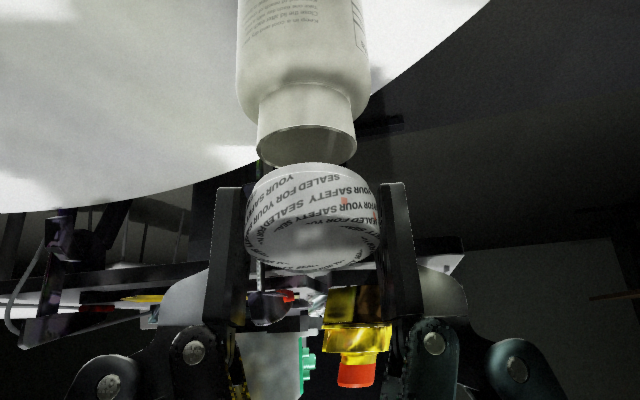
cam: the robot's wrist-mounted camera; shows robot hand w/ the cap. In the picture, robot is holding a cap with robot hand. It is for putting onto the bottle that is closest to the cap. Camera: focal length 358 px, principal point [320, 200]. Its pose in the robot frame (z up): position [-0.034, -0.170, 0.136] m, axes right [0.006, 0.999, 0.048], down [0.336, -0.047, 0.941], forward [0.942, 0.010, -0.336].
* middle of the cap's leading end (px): [311, 197]
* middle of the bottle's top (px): [306, 152]
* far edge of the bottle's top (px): [307, 172]
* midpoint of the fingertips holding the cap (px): [310, 193]
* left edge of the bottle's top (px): [256, 153]
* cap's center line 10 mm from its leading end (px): [312, 225]
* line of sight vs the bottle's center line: 63°
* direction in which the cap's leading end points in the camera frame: [-0.04, -0.86, 0.52]
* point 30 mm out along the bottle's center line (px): [310, 242]
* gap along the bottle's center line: 15.0 mm
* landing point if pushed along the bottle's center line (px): [309, 154]
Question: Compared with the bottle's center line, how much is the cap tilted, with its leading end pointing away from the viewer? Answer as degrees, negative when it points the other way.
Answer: 11
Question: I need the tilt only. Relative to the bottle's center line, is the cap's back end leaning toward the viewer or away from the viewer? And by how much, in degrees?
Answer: 11° toward
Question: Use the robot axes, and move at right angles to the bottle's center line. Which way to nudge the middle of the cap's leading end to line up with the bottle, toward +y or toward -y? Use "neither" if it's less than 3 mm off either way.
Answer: neither
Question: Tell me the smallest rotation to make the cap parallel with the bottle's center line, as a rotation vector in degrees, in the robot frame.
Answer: [0, 11, 0]
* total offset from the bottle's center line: 2.1 mm
